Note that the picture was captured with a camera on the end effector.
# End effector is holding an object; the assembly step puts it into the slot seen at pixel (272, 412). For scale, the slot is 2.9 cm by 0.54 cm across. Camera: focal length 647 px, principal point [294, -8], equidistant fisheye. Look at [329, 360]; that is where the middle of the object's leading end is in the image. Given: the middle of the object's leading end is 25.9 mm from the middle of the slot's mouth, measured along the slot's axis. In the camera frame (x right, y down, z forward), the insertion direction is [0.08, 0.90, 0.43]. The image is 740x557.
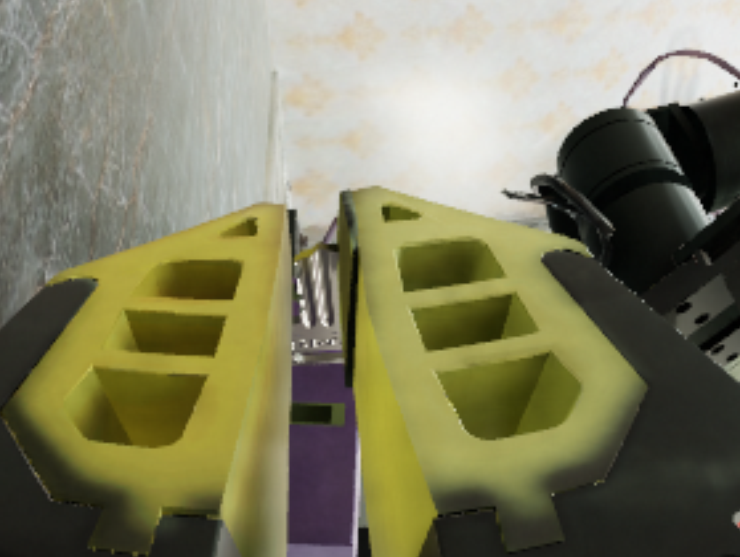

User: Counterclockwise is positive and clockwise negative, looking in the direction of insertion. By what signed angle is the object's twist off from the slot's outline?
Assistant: +6°
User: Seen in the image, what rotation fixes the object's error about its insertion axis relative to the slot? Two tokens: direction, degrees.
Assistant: clockwise 6
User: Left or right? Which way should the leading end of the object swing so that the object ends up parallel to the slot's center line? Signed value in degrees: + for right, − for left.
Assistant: -1
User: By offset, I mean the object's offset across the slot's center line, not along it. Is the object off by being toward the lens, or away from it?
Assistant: Toward the lens, 3 mm.
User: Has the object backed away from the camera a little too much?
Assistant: No
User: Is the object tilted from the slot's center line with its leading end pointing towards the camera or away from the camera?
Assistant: Away
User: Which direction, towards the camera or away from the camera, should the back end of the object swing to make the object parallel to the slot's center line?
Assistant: Away
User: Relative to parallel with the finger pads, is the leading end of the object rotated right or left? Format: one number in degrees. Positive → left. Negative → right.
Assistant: -2
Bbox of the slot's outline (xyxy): [212, 399, 332, 423]
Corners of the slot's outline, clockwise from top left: [216, 399], [332, 405], [330, 423], [212, 416]
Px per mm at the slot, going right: 4.1
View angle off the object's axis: 20°
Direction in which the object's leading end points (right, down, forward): [0.08, 0.79, 0.61]
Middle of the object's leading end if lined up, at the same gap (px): [259, 359]
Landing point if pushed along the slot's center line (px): [334, 412]
